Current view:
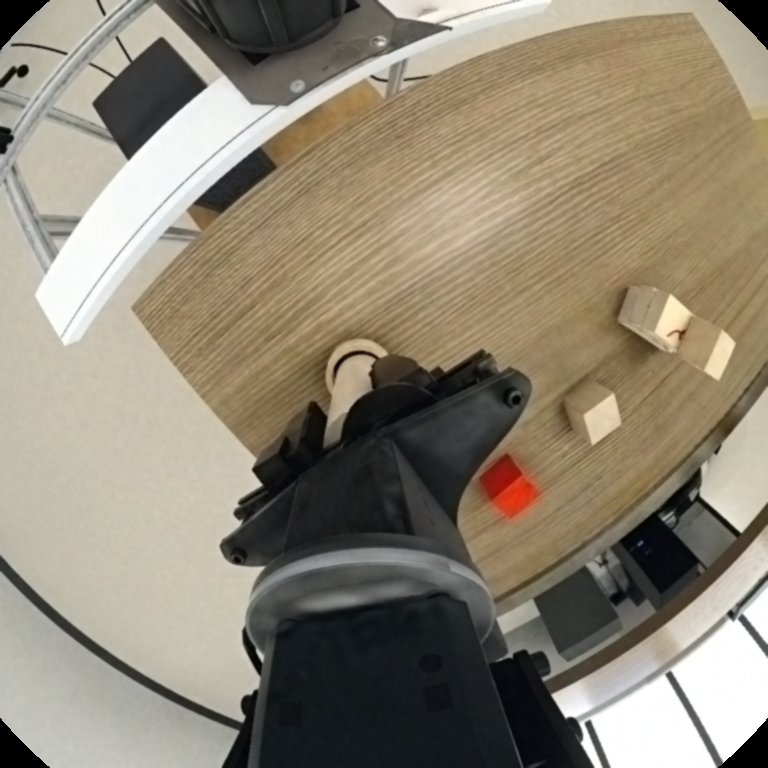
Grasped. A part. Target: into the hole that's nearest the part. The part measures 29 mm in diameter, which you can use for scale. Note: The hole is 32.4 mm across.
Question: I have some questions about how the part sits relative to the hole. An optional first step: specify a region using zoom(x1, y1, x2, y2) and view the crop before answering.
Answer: zoom(290, 320, 410, 440)
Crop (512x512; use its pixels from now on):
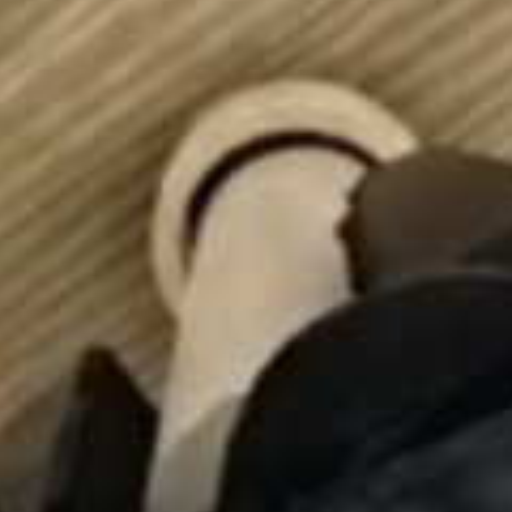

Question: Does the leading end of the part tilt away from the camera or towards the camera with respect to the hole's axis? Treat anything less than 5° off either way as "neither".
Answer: neither

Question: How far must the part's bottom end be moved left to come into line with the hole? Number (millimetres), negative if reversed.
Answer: 1

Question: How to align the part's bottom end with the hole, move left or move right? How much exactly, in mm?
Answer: left, 1 mm

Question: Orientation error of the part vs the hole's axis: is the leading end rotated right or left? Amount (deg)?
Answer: 0°
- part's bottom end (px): [303, 251]
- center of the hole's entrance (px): [298, 246]
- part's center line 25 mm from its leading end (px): [306, 304]
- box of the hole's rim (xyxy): [179, 130, 416, 356]
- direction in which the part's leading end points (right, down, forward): [-0.08, -0.27, 0.96]
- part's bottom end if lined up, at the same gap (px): [298, 250]
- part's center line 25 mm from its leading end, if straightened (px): [305, 316]
